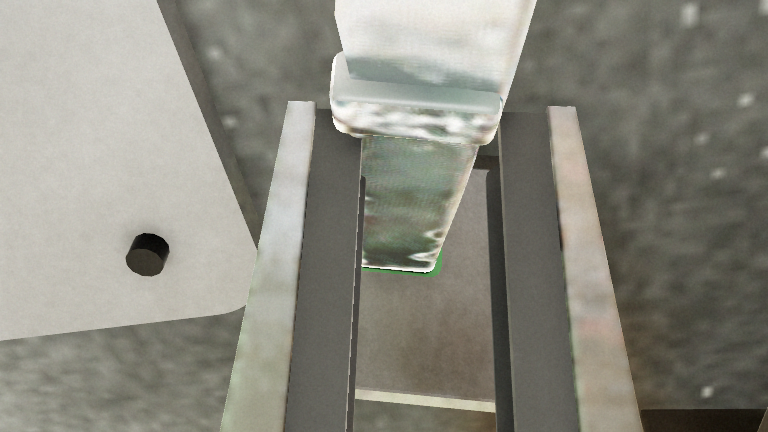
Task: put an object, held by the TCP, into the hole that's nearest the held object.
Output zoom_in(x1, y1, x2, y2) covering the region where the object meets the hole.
zoom_in(290, 110, 500, 320)
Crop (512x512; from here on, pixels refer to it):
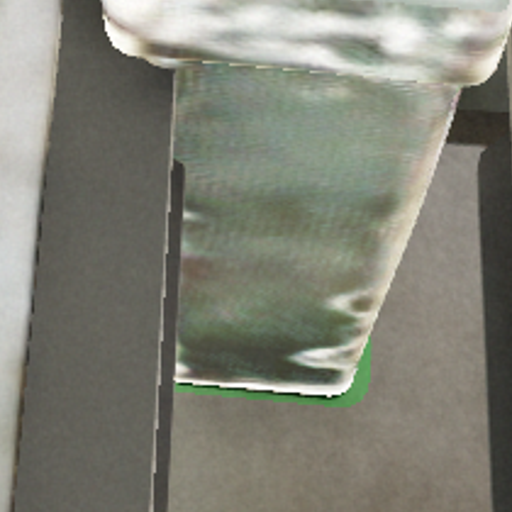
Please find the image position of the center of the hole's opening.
(259, 353)
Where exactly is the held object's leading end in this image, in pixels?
(256, 358)
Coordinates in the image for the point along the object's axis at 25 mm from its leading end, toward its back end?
(264, 297)
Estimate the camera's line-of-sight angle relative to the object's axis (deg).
14°
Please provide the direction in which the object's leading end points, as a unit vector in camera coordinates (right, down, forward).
[-0.02, 0.29, 0.96]
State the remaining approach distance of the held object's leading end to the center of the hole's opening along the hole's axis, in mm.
Can't tell exactly when looking along the axis: roughly 15 to 39 mm. A look from the side would help.
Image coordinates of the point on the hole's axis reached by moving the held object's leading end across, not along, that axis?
(264, 298)
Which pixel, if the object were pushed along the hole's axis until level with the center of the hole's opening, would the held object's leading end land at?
(251, 407)
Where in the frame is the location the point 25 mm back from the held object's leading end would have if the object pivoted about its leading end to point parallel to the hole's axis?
(261, 297)
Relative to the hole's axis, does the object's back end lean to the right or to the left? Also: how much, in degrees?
right, 1°
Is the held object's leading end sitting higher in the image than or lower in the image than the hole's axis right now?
lower
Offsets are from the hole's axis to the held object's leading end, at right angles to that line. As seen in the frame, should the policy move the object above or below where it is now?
Above
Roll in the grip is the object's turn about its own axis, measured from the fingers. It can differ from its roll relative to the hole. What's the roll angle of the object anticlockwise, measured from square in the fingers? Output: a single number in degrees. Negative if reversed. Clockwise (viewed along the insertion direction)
-3
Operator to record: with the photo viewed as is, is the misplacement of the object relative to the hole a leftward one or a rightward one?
Leftward
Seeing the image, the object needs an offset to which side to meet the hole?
The right
